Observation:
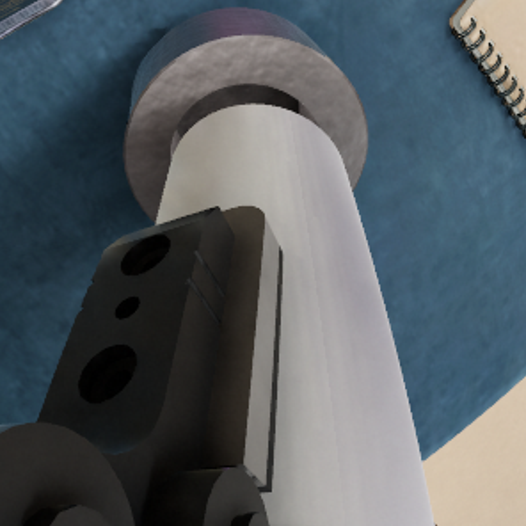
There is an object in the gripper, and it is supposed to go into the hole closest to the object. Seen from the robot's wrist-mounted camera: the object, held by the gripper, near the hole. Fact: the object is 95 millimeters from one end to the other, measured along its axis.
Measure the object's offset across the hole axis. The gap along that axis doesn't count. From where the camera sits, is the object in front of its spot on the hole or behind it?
in front
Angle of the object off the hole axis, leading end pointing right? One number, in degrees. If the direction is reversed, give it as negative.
7
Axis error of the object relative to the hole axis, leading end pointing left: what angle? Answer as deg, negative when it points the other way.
-7
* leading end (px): (258, 186)
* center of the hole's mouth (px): (249, 157)
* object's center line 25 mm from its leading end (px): (260, 247)
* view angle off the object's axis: 32°
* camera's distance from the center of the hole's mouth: 16.0 cm
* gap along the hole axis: 29.7 mm
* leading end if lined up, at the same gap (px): (263, 208)
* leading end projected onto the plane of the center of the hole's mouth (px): (245, 137)
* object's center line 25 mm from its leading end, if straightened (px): (275, 245)
